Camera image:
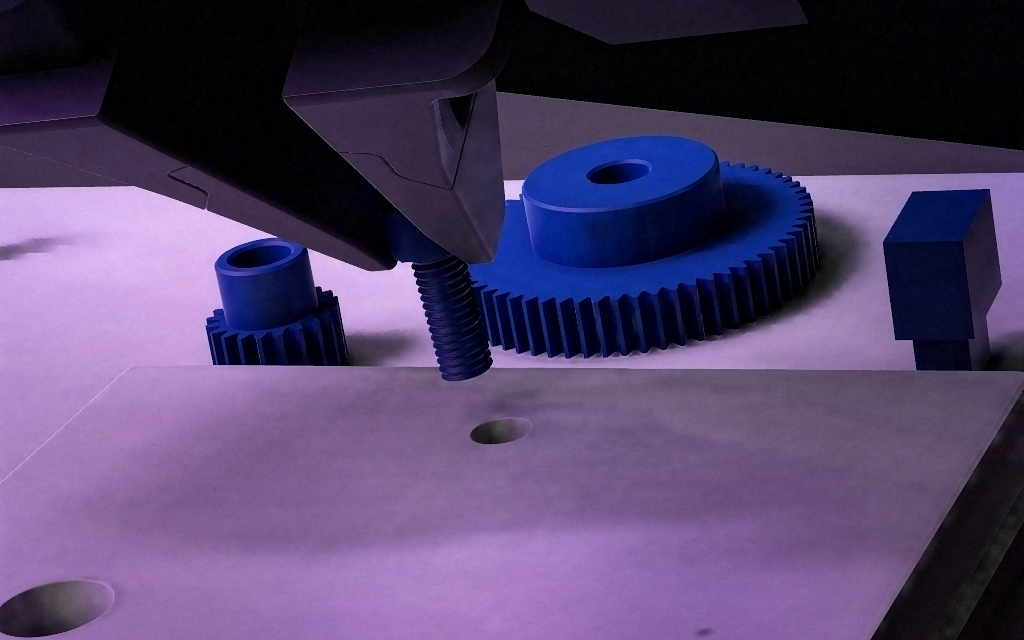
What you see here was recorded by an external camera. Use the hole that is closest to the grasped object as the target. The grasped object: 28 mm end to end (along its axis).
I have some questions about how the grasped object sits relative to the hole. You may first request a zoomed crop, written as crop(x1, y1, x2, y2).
crop(290, 130, 630, 470)
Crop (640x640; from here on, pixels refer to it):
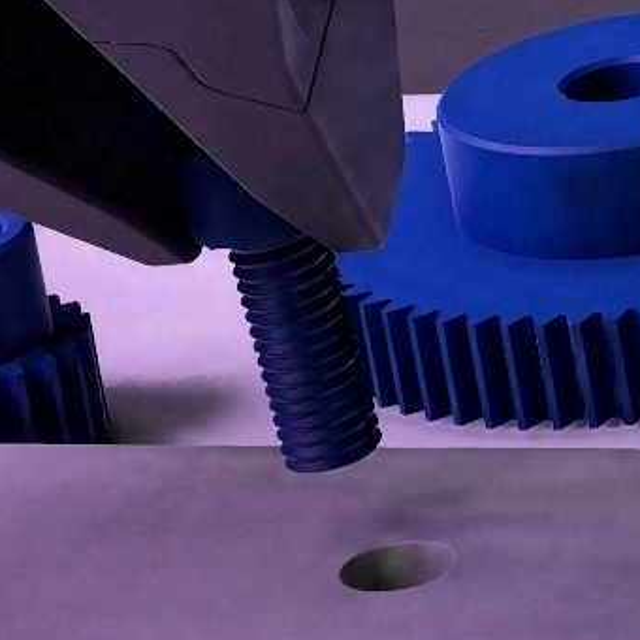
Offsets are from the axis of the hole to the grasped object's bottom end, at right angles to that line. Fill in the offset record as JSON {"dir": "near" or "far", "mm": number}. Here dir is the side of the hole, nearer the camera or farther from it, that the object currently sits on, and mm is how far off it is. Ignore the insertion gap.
{"dir": "far", "mm": 11.4}
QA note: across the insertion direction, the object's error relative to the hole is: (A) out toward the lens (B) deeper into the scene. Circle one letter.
B
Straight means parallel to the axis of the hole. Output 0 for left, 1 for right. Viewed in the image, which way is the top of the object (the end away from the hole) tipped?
0
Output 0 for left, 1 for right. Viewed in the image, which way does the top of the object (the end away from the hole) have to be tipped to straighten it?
1
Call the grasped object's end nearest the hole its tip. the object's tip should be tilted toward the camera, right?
no
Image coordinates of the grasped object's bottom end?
[333, 451]
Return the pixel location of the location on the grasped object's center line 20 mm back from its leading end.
[272, 220]
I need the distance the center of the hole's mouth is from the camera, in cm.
53.7 cm
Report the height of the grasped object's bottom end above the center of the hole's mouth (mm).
5.7 mm
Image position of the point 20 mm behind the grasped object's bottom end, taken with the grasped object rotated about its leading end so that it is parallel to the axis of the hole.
[290, 219]
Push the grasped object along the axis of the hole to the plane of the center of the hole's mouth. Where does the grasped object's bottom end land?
[345, 516]
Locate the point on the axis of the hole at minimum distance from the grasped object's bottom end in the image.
[385, 498]
